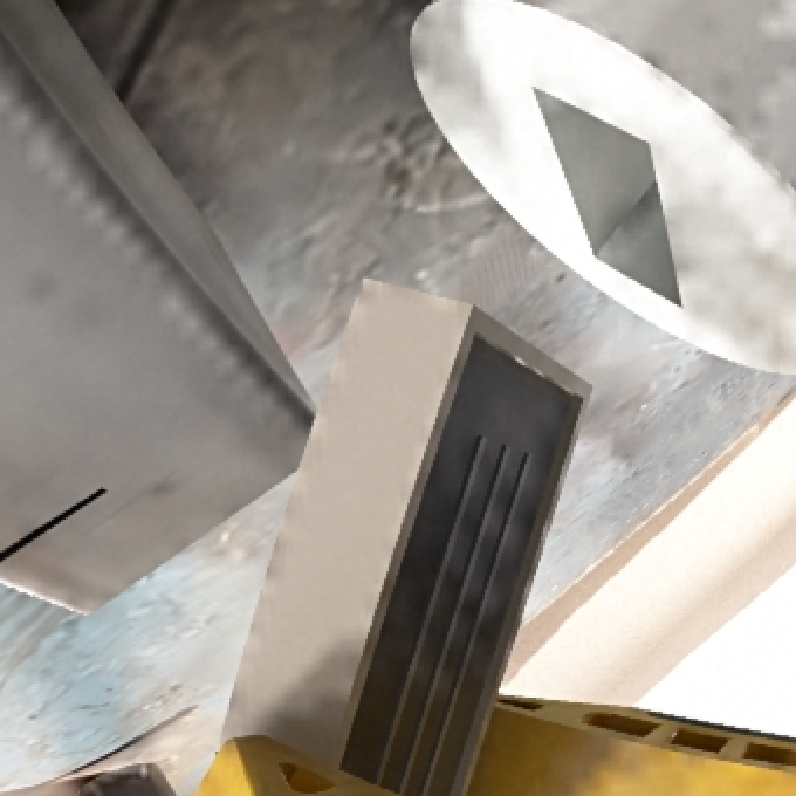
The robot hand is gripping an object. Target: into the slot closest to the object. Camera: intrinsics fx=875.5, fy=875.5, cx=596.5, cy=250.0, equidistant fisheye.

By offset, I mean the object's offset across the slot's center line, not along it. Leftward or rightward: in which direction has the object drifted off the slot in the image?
Leftward

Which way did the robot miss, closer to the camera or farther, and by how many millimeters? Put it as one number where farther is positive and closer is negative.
-1.4 mm

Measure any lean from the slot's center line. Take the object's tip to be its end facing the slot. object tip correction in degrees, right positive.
20.0
